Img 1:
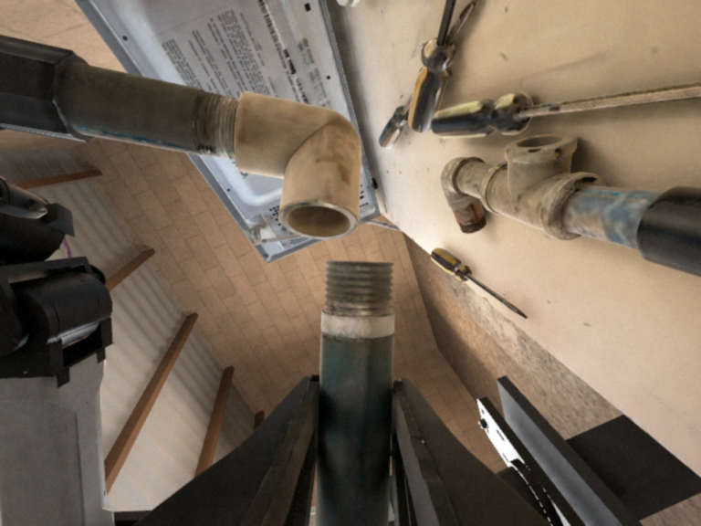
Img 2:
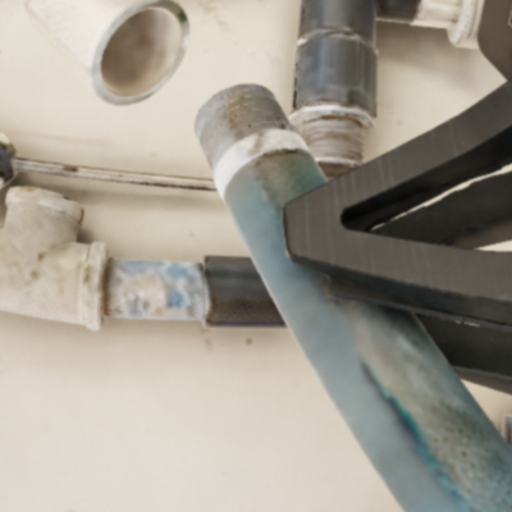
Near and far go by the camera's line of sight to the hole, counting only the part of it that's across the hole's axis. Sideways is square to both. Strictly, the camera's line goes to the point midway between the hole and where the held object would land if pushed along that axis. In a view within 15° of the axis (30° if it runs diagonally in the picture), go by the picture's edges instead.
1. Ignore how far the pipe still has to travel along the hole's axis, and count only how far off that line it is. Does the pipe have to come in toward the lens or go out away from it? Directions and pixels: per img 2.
in

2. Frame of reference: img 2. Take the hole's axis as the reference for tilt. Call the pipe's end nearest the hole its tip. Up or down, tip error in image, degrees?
Up 19°

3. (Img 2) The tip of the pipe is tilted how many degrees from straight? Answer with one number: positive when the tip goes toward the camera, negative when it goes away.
-9°

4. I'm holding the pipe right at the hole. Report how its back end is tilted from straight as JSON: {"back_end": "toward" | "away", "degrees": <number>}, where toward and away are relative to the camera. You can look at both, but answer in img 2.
{"back_end": "toward", "degrees": 9}

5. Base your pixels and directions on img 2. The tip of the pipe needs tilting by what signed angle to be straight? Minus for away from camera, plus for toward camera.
+9°
